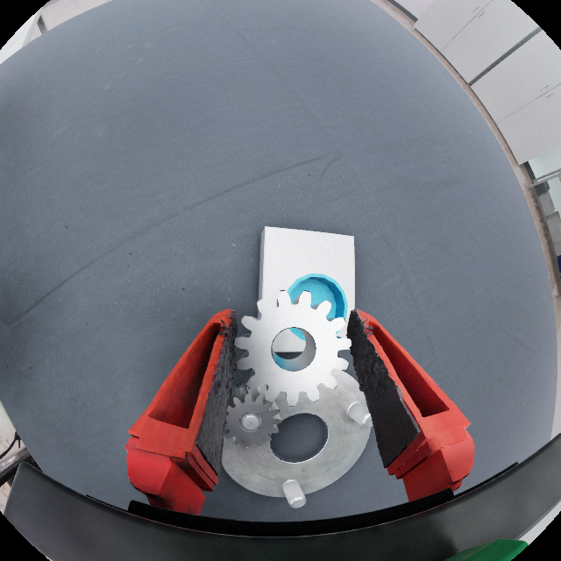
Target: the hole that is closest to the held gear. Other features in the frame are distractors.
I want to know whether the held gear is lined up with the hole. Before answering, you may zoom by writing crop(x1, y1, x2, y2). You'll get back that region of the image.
crop(130, 220, 390, 480)
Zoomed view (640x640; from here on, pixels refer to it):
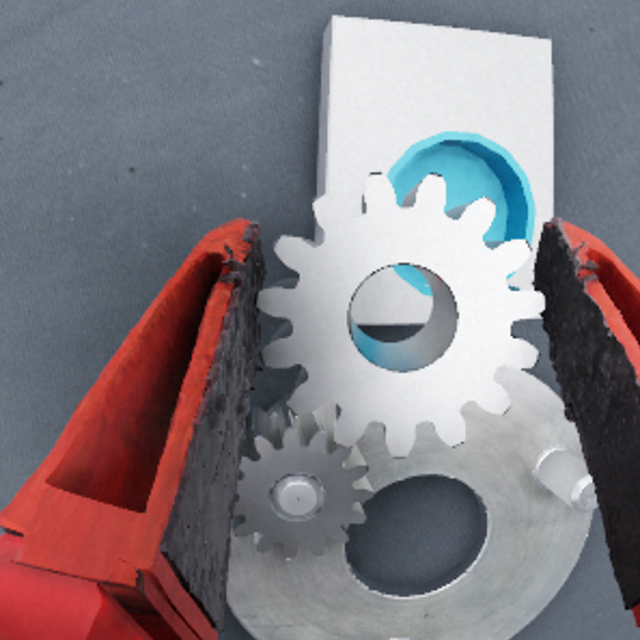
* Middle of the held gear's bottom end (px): [390, 301]
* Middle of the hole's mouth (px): [460, 216]
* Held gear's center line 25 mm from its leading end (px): [403, 318]
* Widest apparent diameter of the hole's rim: 152 px
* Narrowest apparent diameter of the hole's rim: 142 px
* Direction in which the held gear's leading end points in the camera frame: [-0.04, 0.15, 0.99]
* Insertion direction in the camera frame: [-0.22, 0.10, 0.97]
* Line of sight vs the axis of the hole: 21°
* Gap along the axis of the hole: 0.0613 m
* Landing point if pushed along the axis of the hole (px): [336, 269]
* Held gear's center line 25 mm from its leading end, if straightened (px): [434, 326]

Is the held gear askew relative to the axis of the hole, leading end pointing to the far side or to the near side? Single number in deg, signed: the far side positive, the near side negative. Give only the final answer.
11

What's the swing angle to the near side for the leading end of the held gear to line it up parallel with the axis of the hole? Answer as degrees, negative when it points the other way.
11

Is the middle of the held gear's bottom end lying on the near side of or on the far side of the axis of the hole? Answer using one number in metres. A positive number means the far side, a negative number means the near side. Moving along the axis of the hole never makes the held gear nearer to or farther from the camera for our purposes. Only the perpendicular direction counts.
-0.0328

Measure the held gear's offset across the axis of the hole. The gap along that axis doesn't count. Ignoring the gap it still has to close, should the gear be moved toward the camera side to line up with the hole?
No
